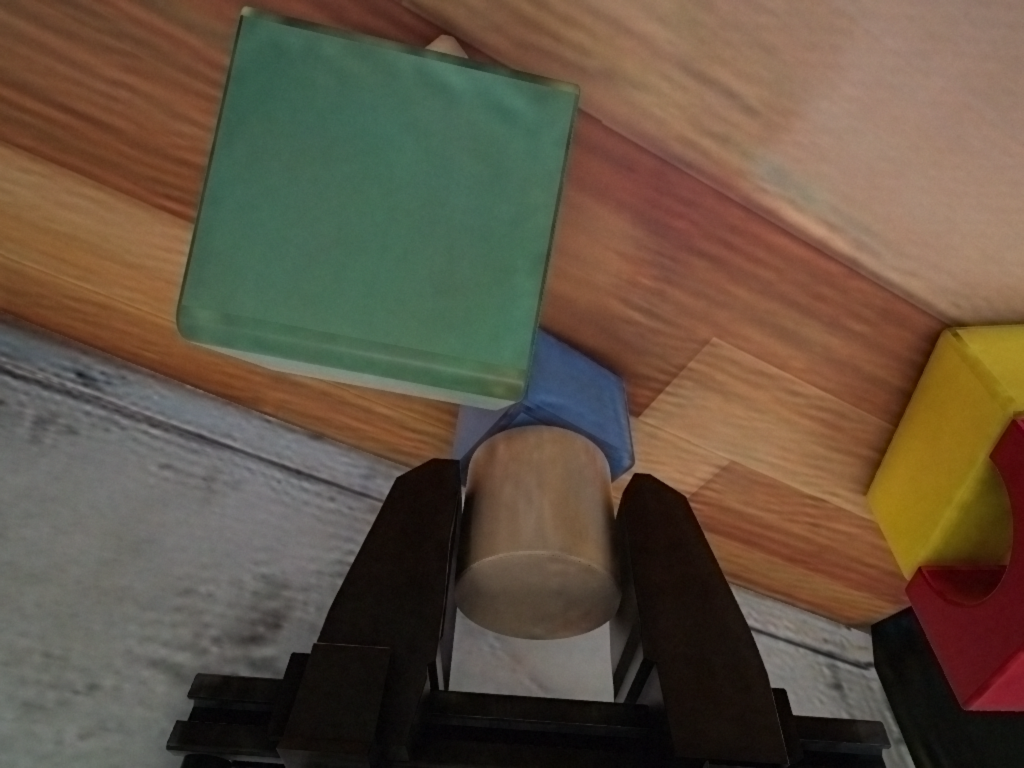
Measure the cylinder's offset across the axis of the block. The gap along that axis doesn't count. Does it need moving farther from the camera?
Yes.
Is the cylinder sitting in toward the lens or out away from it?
in
